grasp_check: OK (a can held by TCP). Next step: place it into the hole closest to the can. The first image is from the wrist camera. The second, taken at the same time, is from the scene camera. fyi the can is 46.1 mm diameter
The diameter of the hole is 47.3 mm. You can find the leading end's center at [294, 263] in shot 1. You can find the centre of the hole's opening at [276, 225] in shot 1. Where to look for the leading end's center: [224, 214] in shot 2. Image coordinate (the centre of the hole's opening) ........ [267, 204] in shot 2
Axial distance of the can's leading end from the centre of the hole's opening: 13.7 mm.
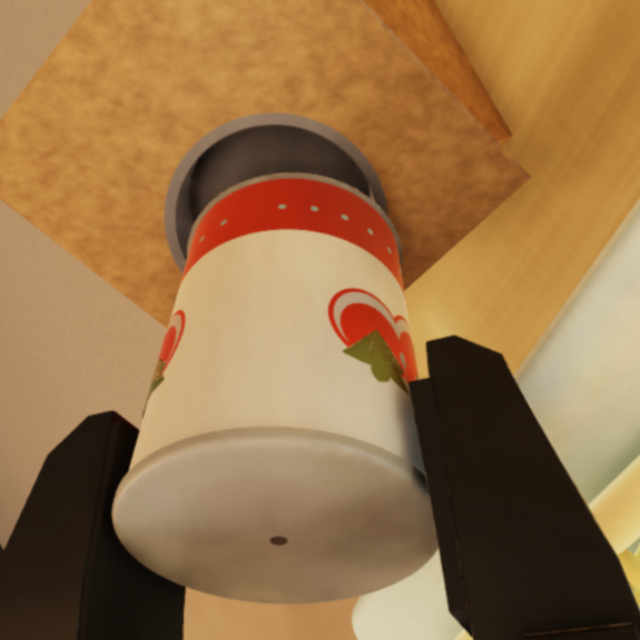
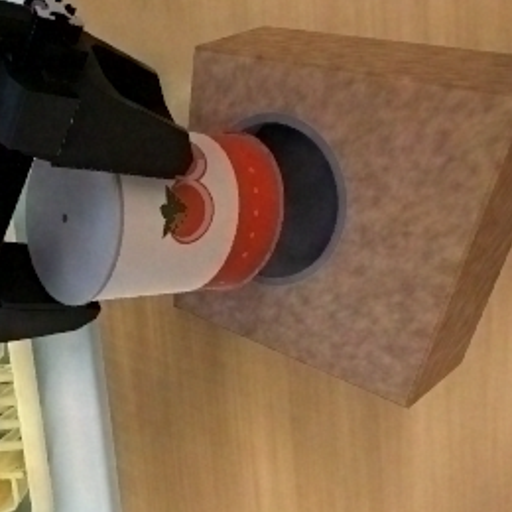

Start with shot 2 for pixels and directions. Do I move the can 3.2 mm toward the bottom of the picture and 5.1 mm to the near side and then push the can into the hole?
No. Swing the can's back end 17° toward the bottom of the picture, pivoting on its leading end. Then make that move, and push it straight in.

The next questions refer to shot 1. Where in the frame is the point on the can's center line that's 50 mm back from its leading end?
[282, 477]

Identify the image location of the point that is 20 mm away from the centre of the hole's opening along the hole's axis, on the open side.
[271, 258]

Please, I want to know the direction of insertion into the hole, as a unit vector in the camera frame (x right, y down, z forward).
[0.00, -0.36, 0.93]

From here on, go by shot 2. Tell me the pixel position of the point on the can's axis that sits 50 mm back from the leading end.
[93, 217]

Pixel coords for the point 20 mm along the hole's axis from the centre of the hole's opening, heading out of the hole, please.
[228, 224]

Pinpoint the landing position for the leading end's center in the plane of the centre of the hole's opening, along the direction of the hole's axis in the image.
[251, 201]

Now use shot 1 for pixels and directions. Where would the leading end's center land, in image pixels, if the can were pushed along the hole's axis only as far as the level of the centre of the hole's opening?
[296, 240]
